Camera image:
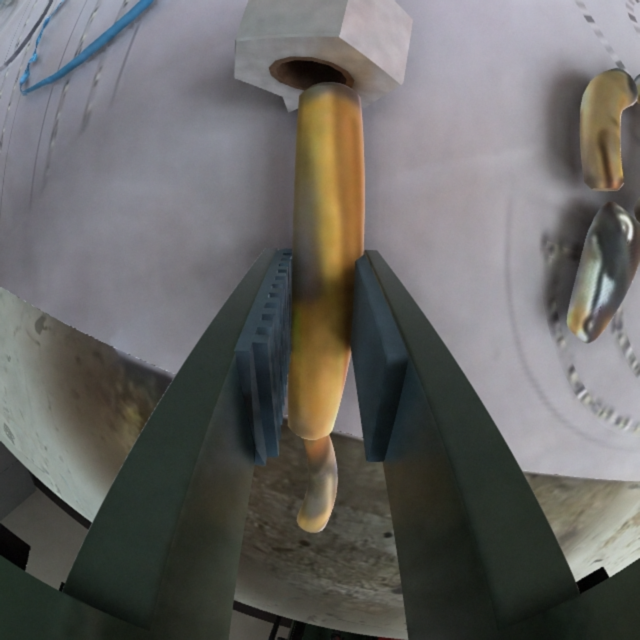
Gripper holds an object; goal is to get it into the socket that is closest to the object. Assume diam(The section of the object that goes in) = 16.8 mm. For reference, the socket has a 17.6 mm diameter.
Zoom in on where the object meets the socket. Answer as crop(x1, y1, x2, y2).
crop(210, 20, 550, 360)
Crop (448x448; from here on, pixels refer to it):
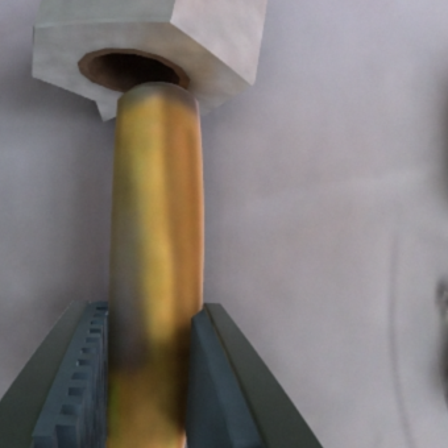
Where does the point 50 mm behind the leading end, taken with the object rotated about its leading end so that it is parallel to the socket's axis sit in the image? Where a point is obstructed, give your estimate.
x=113, y=333
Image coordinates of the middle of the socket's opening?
x=133, y=74
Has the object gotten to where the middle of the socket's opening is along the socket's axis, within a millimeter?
Yes
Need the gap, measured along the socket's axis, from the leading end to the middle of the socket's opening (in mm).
1.0 mm
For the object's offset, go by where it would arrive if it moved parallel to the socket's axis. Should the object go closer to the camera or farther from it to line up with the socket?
Closer
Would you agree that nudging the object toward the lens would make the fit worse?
No
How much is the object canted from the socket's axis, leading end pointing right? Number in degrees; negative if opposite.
-7
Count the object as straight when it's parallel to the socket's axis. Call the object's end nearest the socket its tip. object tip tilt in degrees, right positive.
-7
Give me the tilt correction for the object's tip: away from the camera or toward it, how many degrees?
Toward the camera, 2°
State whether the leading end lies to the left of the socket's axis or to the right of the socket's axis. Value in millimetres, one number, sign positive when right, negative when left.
5.6
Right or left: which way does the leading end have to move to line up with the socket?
Left
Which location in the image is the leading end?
x=159, y=92
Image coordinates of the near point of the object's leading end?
x=163, y=77
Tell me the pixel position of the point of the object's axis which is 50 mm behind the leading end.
x=146, y=337
